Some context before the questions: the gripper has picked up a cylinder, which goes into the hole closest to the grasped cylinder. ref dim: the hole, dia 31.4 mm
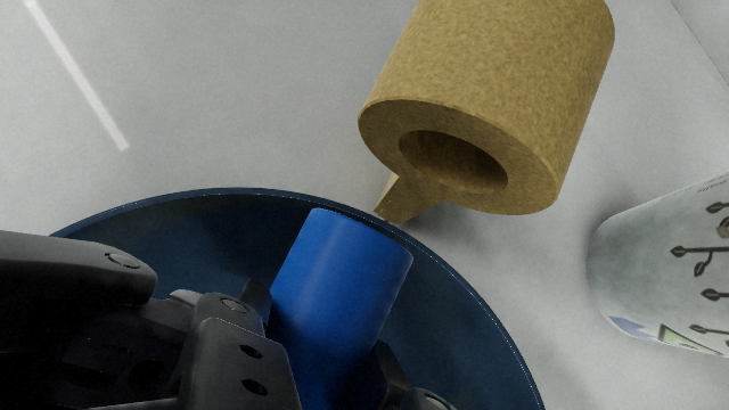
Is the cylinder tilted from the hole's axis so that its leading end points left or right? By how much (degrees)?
1° right
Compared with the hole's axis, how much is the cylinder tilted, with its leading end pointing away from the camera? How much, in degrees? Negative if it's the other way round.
-4
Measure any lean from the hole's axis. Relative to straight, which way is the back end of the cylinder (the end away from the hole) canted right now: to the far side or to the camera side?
Far side
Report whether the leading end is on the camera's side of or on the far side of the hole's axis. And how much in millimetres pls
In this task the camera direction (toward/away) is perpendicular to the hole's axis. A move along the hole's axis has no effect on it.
1.8 mm to the far side
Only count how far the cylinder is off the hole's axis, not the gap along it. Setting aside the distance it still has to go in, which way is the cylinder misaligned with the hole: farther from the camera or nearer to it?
Farther
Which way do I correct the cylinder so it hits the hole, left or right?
right
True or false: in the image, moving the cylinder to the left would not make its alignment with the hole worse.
False
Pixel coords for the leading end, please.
(362, 234)
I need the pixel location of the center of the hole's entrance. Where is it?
(451, 164)
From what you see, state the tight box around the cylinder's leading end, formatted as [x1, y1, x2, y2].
[312, 206, 414, 259]
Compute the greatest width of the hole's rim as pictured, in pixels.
117
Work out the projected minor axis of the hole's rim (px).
48
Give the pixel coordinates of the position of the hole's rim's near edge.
(465, 140)
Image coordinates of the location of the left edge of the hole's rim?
(398, 140)
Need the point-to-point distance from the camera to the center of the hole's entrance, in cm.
14.1 cm
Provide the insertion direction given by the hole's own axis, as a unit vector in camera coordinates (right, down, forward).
[0.42, -0.86, 0.28]
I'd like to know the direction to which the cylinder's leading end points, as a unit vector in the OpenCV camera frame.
[0.43, -0.88, 0.21]
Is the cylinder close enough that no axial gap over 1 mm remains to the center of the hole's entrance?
No
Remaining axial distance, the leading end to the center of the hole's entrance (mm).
27.7 mm
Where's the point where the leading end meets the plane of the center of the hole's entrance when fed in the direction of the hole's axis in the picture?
(405, 146)
